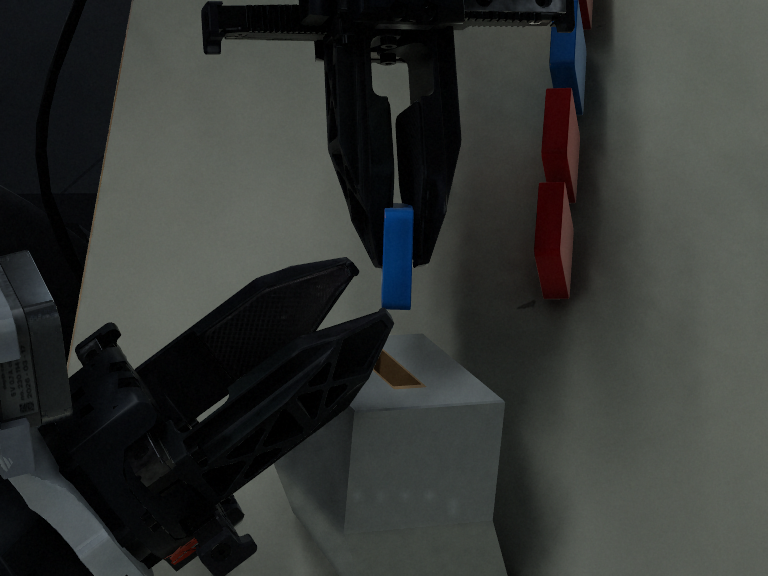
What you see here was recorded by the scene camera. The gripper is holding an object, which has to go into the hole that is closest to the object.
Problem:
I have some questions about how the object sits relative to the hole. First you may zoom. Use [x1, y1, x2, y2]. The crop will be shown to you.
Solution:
[250, 180, 550, 480]
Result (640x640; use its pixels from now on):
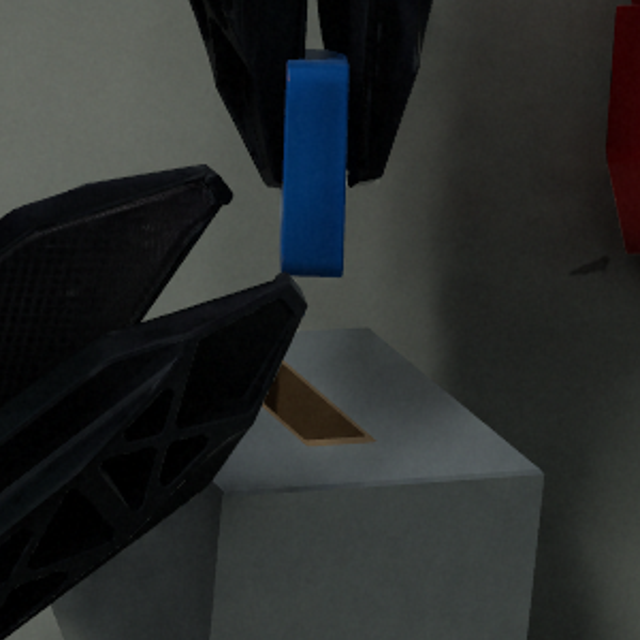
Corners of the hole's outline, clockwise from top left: [221, 366], [281, 362], [366, 436], [305, 440]
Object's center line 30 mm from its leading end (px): [316, 69]
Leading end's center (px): [310, 266]
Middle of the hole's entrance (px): [293, 400]

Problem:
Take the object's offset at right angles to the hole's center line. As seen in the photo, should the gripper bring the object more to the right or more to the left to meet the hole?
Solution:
It should bring it more to the left.
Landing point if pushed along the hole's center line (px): [297, 405]

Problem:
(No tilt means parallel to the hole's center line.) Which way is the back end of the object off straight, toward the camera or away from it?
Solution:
Away from the camera, by 12°.

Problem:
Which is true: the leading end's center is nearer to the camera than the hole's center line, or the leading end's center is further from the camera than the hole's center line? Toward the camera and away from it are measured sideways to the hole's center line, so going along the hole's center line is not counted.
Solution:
Nearer

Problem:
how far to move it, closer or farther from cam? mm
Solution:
farther, 2 mm

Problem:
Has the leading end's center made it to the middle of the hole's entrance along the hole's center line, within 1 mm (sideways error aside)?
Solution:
No
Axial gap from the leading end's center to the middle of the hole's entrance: 23 mm

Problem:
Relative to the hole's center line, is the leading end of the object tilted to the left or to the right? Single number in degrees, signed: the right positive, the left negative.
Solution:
3
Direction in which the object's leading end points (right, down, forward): [-0.03, 0.99, 0.11]

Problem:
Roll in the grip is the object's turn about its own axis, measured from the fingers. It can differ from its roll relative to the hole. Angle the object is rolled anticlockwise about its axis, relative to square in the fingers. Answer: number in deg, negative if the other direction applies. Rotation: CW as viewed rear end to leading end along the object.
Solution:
-14

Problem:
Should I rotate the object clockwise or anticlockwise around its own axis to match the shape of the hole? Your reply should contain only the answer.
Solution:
Anticlockwise

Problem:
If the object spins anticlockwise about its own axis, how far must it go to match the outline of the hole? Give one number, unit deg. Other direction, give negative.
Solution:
23
